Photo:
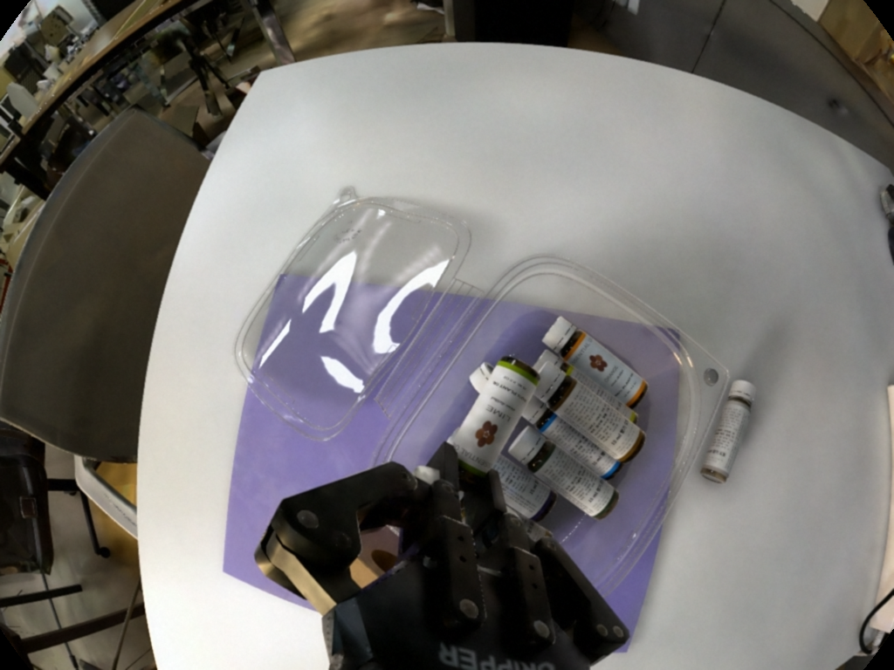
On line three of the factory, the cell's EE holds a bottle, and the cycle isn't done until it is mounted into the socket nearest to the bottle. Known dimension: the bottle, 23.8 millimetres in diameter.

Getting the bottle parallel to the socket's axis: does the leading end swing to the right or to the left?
Left
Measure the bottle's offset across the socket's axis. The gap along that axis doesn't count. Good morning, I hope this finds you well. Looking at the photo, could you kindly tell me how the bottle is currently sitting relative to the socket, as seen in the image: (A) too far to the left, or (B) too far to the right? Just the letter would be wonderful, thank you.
B
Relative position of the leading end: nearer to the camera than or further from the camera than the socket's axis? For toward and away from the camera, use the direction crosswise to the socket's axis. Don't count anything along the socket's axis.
Further
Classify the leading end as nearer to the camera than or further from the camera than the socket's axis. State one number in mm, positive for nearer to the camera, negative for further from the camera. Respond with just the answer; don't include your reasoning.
-3
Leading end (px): [453, 484]
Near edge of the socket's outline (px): [387, 574]
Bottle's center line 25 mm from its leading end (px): [478, 442]
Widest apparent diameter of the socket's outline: 53 px
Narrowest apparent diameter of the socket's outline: 20 px
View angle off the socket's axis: 67°
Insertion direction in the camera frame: [-0.53, 0.82, -0.20]
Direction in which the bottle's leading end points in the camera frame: [-0.51, 0.84, -0.18]
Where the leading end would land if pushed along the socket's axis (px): [397, 565]
